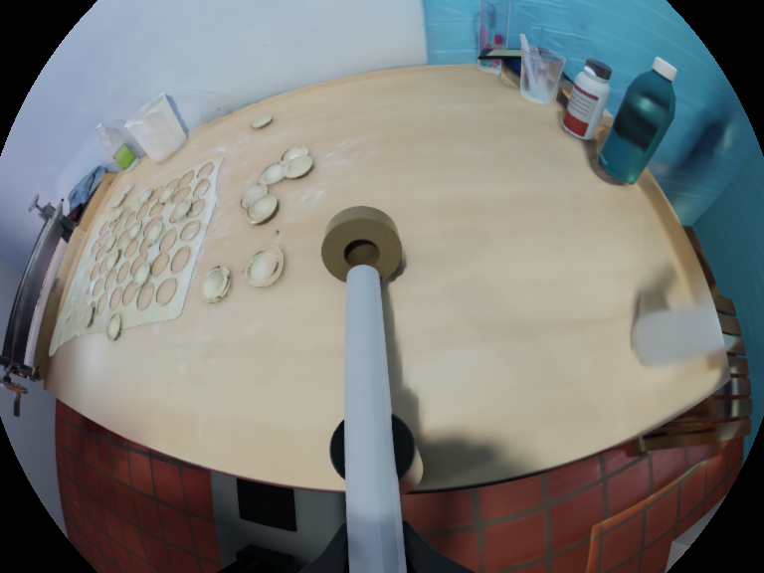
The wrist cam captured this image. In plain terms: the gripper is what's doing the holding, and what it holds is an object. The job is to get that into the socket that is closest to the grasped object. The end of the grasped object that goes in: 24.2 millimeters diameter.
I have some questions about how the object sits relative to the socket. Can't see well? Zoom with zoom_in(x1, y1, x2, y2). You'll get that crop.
zoom_in(240, 200, 460, 420)
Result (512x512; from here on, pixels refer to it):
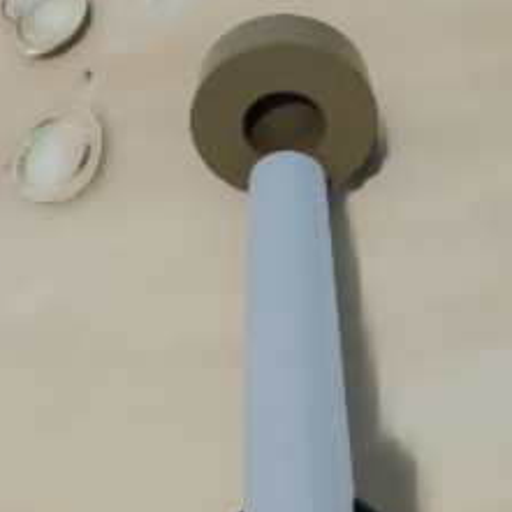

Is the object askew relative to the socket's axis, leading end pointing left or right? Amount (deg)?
0.0 degrees

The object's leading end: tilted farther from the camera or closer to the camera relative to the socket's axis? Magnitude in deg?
3.5 degrees closer

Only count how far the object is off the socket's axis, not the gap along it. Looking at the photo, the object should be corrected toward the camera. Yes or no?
Yes

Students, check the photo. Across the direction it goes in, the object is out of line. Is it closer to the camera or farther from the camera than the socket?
Farther
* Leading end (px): [287, 179]
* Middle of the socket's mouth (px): [284, 127]
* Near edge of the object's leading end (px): [286, 150]
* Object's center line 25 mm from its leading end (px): [288, 236]
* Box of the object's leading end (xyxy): [249, 150, 324, 206]
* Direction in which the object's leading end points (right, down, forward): [-0.07, -0.69, 0.72]
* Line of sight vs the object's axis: 41.9 degrees
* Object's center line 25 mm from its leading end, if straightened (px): [288, 233]
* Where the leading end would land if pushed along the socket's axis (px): [286, 137]
